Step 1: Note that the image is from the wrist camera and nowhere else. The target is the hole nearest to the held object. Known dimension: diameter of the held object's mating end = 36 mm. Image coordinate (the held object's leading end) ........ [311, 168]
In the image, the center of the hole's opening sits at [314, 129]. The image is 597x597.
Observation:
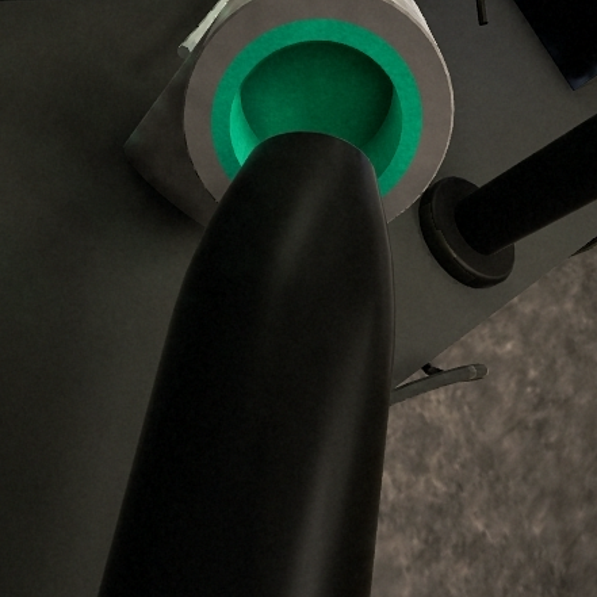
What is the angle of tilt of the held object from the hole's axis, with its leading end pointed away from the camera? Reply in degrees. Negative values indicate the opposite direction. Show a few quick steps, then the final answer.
If it were straight, the held object would be seen about 25° from end-on
It's seen about 54° from end-on
Its rear end leans 54 - 25 = 29° further from the camera, so its leading end points nearer to the camera
So: -29

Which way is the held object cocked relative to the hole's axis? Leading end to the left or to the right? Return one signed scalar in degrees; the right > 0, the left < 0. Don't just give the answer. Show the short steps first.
Leading end at [311, 168]
50 mm back along its center line: [267, 413]
If it were straight, that would be at [306, 326]
The difference has a component of 40.3 px to the left
At about 6.66 px/mm, that's 40.3 / 6.66 = 6.1 mm
Its rear end leans asin(6.1 / 50) = 7° that way, so its leading end points to the right
So: 7
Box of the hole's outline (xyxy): [229, 40, 402, 205]
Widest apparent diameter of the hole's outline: 173 px
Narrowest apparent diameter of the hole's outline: 164 px
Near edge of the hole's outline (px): [317, 40]
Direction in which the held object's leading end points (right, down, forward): [0.19, -0.89, 0.41]
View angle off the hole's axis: 22°
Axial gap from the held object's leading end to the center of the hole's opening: 20.7 mm
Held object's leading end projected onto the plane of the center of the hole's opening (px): [313, 128]
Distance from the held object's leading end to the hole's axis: 0.4 mm
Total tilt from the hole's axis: 29°
